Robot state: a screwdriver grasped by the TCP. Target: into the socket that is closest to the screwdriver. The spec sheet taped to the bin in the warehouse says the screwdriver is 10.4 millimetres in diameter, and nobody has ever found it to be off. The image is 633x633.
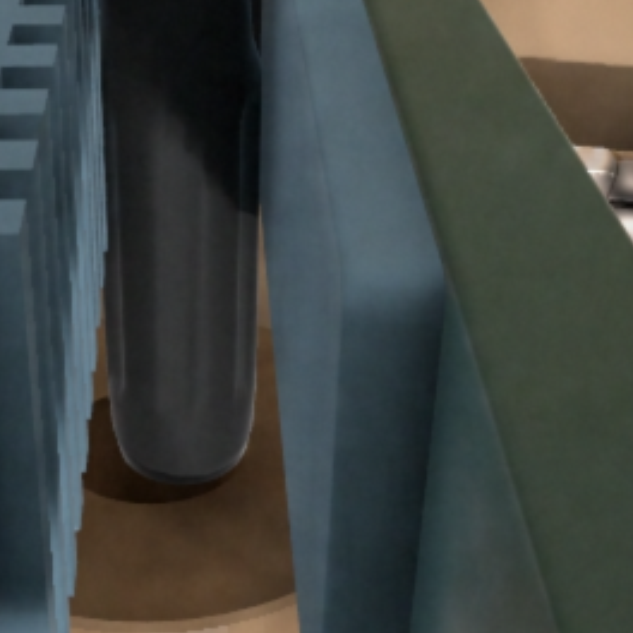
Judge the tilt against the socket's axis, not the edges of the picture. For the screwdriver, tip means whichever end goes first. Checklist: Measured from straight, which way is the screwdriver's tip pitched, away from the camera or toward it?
The tip is pitched 7° away from the camera.

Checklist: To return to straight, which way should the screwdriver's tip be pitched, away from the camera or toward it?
The tip should be pitched 7° toward the camera.

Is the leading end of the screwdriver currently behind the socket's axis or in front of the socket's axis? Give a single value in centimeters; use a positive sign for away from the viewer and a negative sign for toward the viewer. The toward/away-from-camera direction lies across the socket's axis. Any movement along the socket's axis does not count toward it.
-0.4

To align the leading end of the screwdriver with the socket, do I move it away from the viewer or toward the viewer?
Away

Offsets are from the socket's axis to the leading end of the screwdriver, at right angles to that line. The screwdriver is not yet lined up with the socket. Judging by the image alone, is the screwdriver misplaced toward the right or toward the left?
Toward the right

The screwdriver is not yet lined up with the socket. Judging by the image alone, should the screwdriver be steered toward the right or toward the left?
Toward the left
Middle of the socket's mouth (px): (153, 442)
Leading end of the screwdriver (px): (183, 449)
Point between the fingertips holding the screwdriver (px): (177, 23)
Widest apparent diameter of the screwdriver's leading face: 130 px
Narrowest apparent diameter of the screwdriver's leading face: 91 px
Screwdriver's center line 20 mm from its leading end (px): (178, 219)
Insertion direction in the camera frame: [0.02, 0.91, 0.41]
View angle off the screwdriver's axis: 47 degrees
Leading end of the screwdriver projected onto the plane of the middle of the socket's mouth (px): (183, 477)
